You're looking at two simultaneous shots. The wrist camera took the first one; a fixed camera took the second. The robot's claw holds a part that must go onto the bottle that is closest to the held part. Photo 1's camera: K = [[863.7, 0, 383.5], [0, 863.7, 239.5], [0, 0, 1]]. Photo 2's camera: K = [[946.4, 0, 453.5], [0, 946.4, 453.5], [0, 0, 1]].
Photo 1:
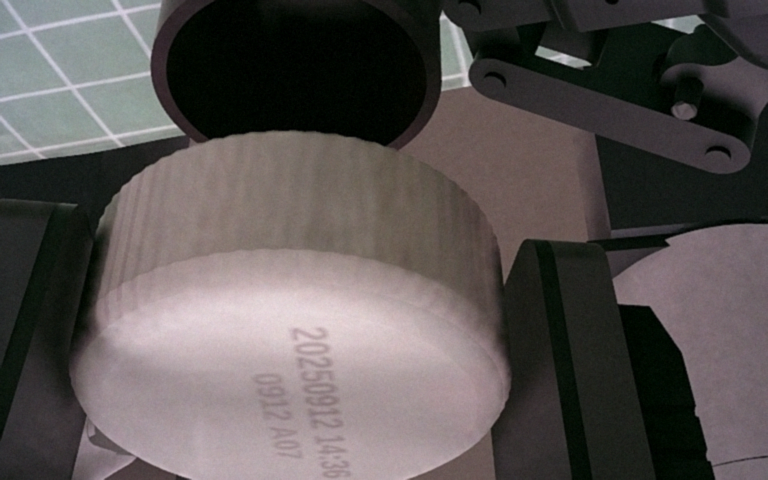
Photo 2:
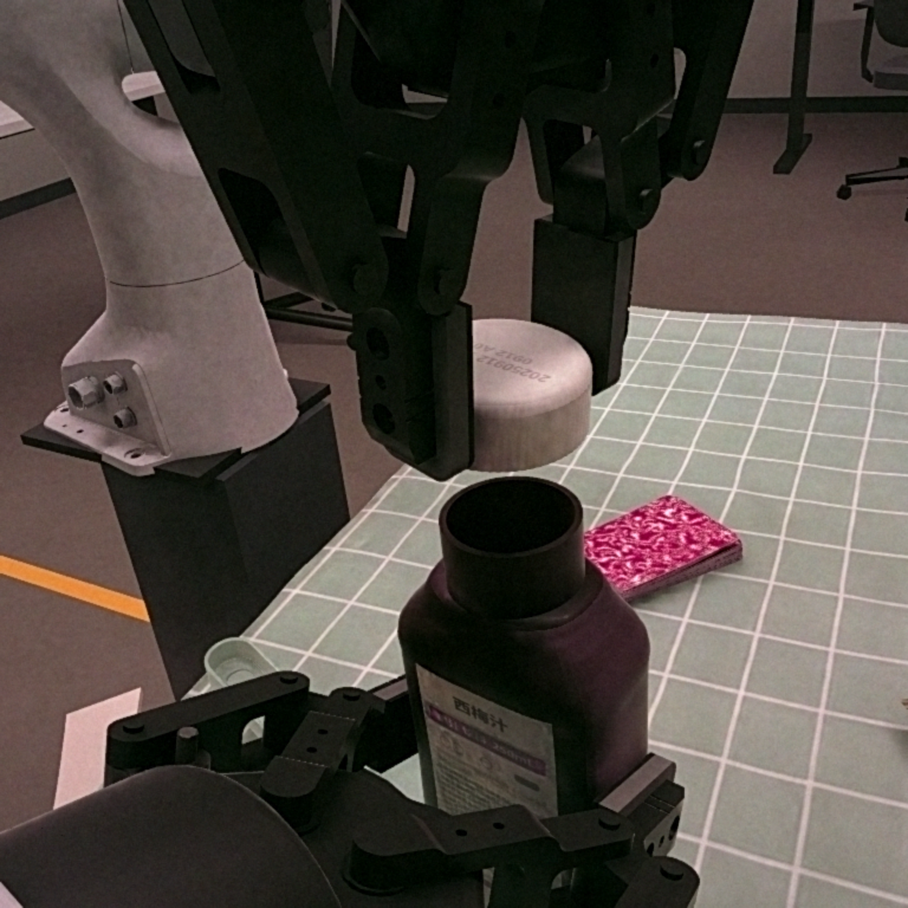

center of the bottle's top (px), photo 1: (297, 88)
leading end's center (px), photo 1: (300, 273)
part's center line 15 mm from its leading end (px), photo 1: (293, 401)
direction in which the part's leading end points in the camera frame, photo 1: [-0.02, -0.77, 0.63]
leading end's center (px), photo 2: (496, 420)
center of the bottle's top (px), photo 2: (510, 513)
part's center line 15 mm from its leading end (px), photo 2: (497, 361)
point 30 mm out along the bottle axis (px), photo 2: (501, 401)
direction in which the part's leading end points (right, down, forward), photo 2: [0.02, 0.83, 0.56]
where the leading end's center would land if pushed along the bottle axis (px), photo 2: (504, 516)
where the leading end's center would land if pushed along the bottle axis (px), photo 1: (312, 91)
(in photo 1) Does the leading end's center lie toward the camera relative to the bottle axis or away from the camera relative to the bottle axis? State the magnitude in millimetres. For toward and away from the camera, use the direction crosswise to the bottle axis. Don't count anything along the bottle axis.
0 mm
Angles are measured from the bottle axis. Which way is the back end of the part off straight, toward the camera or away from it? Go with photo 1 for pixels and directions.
Toward the camera, by 6.0°.
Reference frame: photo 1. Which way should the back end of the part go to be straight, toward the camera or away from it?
Away from the camera, by 6.0°.
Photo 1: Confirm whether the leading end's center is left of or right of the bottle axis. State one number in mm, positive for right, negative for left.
2
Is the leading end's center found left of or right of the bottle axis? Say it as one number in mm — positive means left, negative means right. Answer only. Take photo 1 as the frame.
-2
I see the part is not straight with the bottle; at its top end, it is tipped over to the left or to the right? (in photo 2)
It is tipped to the right.
